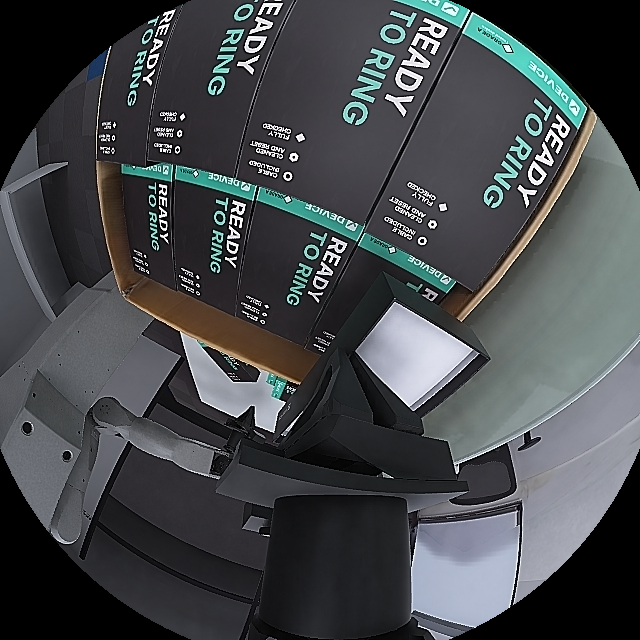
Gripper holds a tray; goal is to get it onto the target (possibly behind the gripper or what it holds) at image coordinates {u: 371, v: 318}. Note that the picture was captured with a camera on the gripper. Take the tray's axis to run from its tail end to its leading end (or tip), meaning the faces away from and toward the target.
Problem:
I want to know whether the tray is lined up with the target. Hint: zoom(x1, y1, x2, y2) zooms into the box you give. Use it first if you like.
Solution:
zoom(230, 110, 590, 470)
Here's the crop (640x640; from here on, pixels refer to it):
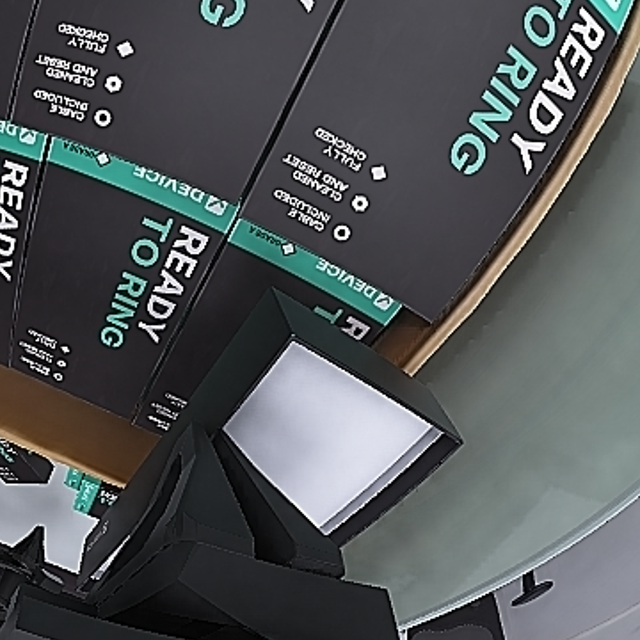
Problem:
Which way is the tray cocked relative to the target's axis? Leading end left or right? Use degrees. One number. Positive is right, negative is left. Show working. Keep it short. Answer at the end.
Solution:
Leading end at [238, 481]
10 mm back along its center line: [239, 495]
If it were straight, that would be at [235, 497]
The difference has a component of 3.6 px right
At about 1.96 px/mm, that's 3.6 / 1.96 = 1.8 mm
Its tail end leans asin(1.8 / 10) = 10° that way, so its leading end points left
Answer: -10
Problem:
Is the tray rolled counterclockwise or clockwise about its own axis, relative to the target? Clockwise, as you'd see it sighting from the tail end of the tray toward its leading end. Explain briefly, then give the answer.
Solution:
Across its leading end, its midline runs from [153, 447] to [308, 506]
Matched to the target, that would run from [148, 454] to [313, 501]
So it's rolled about 6° clockwise
Answer: clockwise
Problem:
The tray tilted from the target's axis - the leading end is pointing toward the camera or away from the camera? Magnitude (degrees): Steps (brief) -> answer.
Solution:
Leading end at [238, 481]
10 mm back along its center line: [239, 495]
If it were straight, that would be at [235, 497]
The difference has a component of 1.3 px toward the camera
At about 1.04 px/mm, that's 1.3 / 1.04 = 1.2 mm
Its tail end leans asin(1.2 / 10) = 7° that way, so its leading end points away from the camera
Answer: away, 7°
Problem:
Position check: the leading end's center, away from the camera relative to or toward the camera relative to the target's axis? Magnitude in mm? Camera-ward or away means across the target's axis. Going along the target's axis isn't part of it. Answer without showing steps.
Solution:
away, 7.0 mm
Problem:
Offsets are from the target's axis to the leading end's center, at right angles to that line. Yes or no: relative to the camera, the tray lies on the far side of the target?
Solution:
Yes
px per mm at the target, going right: 1.6
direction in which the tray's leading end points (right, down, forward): [0.05, -0.56, 0.83]
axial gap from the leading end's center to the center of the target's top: 80.4 mm
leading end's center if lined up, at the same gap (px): [238, 473]
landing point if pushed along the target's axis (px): [250, 378]
